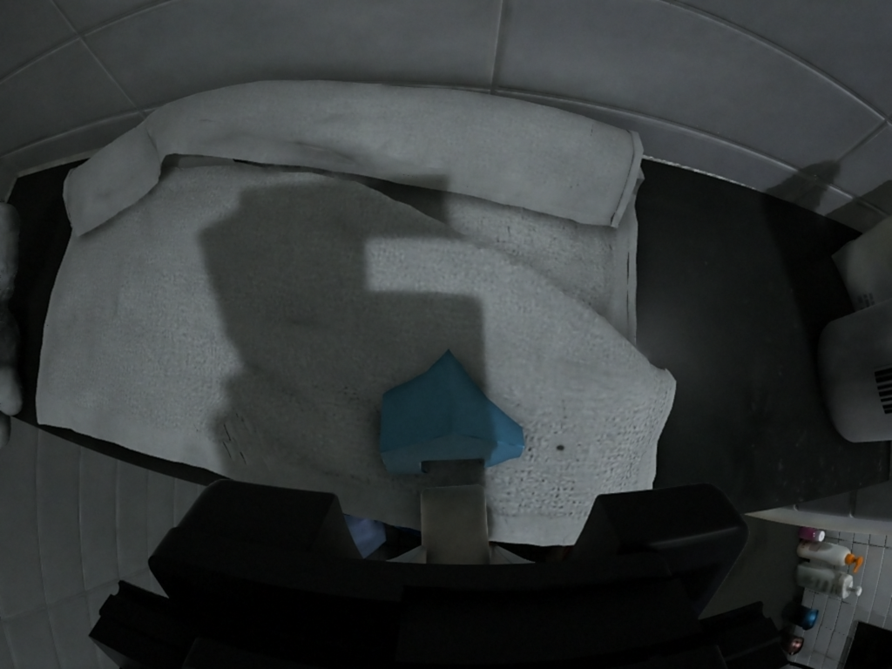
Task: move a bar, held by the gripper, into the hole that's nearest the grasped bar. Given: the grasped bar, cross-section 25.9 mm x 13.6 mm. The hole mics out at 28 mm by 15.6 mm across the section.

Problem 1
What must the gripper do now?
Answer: Twist the bar 7 degrees clockwise, as seen from its tail end. Shift the bar 3 mm away from the viewer. Then push it straight in.
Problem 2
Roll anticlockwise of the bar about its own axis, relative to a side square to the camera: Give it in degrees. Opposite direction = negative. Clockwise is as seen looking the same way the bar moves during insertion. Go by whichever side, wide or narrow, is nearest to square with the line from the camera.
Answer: +6
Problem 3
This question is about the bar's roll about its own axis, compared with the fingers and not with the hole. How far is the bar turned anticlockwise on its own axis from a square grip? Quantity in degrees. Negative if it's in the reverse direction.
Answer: +7
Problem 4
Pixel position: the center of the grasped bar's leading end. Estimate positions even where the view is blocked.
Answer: [453, 489]
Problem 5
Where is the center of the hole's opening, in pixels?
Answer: [452, 466]
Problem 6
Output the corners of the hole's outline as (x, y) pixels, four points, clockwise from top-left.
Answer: [418, 460], [486, 458], [483, 471], [421, 473]
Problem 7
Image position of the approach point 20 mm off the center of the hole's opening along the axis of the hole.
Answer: [454, 510]
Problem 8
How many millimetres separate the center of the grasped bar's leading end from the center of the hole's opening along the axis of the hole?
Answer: 12 mm
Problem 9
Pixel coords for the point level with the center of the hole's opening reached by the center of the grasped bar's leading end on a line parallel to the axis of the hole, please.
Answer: [452, 463]
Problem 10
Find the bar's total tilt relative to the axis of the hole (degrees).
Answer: 0 degrees
